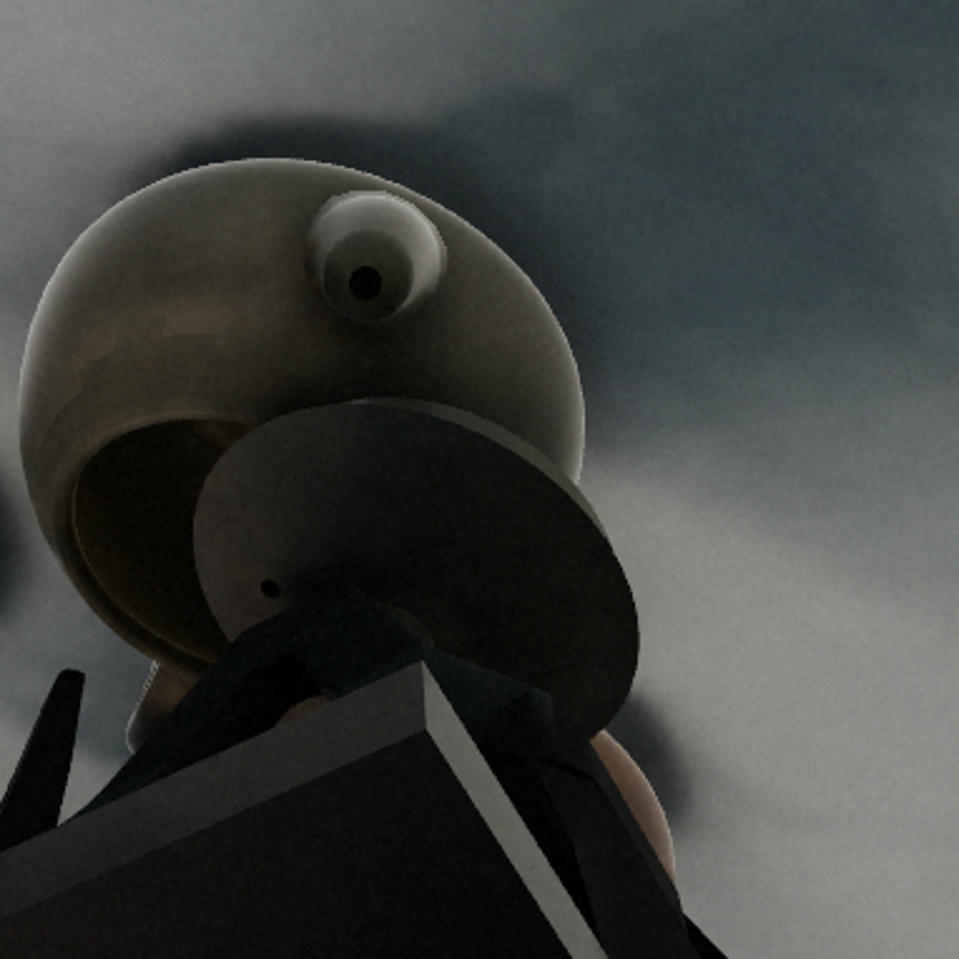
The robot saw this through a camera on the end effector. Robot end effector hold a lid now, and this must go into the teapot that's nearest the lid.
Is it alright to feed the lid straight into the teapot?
No. Swing the lid's rear end 8° to the right and 2° further from the camera, pivoting on its leading end. Move the lid 0.0209 m to the left and 0.0187 m further from the camera. Then push it straight in.
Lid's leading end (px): [432, 556]
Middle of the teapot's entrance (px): [245, 565]
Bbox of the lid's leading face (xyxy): [254, 393, 619, 700]
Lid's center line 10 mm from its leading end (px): [403, 610]
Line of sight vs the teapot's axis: 48°
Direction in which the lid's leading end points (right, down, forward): [0.34, -0.60, 0.72]
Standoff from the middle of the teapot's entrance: 0.0059 m
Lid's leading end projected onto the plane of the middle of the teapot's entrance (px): [442, 521]
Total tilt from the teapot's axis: 9°
